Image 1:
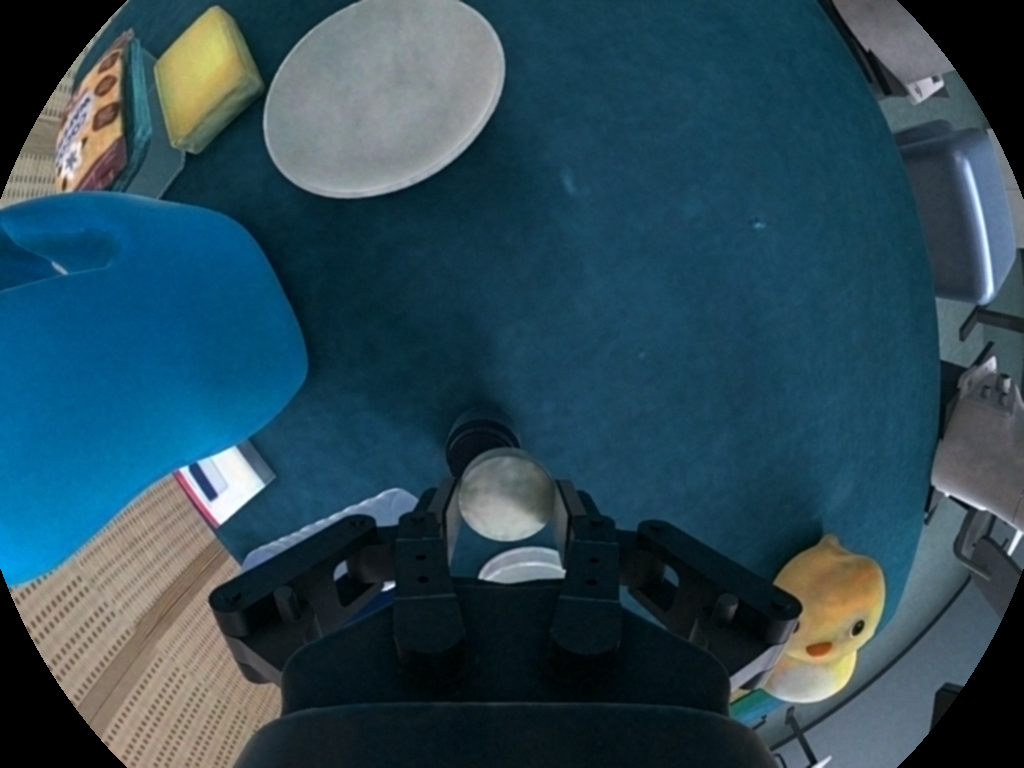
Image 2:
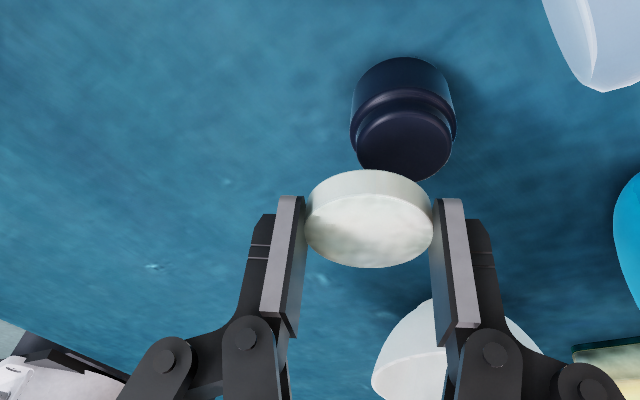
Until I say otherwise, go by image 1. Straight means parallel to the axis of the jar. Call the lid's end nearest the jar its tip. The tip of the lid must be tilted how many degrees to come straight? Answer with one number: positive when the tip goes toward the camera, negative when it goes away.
+4.4°
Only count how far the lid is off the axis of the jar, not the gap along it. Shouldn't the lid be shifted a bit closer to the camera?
No
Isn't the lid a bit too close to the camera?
Yes
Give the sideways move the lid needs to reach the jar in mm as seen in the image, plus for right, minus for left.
-12.4 mm
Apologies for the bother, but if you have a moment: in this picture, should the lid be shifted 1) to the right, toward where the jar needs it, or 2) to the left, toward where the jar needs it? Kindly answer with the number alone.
2
